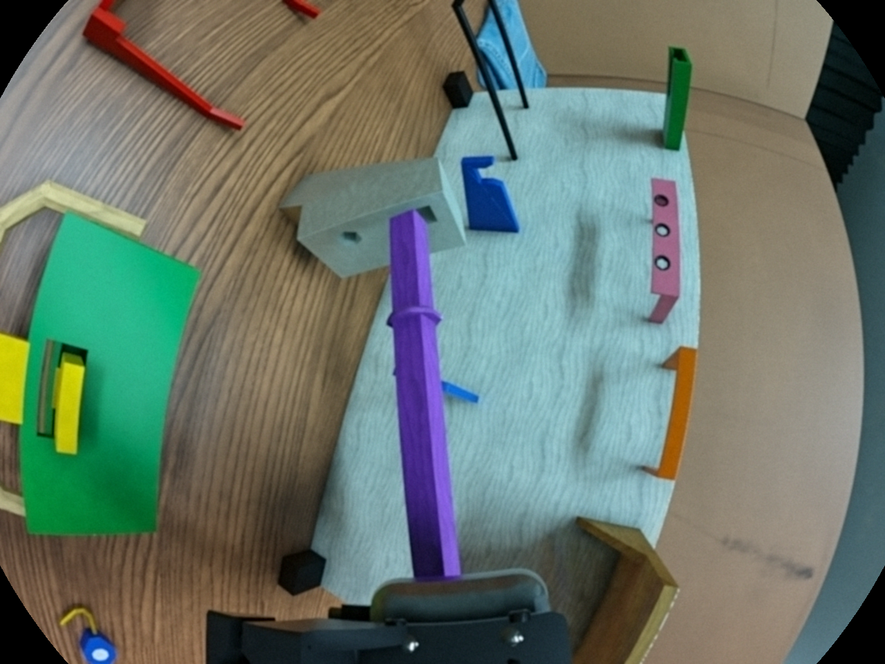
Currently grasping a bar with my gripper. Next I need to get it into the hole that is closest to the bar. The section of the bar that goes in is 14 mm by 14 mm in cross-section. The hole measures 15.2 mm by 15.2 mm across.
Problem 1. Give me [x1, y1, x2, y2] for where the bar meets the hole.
[280, 140, 490, 350]
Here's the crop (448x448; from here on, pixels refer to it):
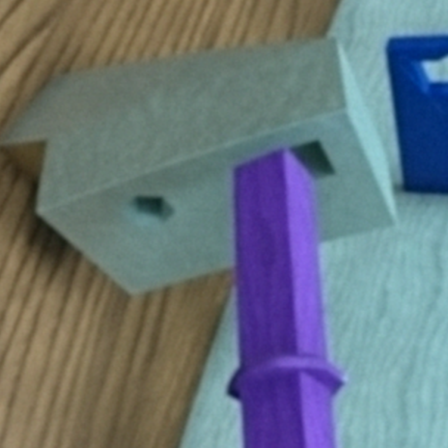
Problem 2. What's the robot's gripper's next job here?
Twist the bar 8.2 deg clockwise, as seen from its back end. Move the bar 7 mm right and 10 mm farther from the camera. Then slide it straight in.
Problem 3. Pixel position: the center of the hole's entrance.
(300, 164)
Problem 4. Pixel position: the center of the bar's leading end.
(272, 171)
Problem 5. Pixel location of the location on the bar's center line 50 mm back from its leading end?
(284, 362)
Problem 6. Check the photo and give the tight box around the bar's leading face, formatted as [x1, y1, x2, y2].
[232, 145, 312, 196]
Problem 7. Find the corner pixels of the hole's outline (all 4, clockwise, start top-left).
(261, 155), (319, 138), (336, 174), (282, 188)
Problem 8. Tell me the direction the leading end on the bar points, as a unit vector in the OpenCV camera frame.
[-0.09, -0.94, 0.34]
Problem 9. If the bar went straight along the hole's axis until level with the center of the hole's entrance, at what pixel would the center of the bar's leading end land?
(270, 139)
